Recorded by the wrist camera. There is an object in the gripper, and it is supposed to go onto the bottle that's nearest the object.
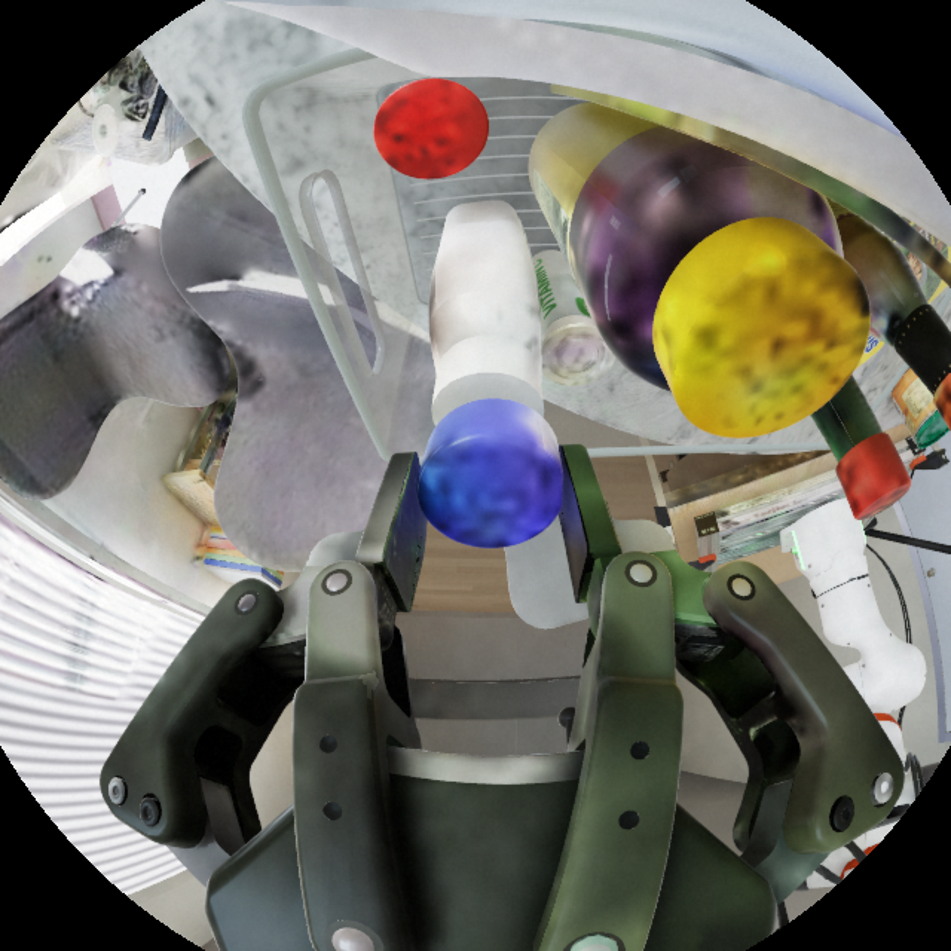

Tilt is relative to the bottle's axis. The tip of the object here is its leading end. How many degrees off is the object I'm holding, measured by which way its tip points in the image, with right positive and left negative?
2°

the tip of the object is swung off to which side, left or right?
right

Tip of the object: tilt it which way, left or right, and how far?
2° to the left

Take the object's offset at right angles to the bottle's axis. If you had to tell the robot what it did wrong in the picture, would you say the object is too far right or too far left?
I'd say it's too far right.

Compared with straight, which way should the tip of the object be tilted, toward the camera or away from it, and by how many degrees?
Toward the camera, 18°

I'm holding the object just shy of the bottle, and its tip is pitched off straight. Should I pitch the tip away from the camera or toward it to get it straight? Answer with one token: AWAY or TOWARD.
TOWARD
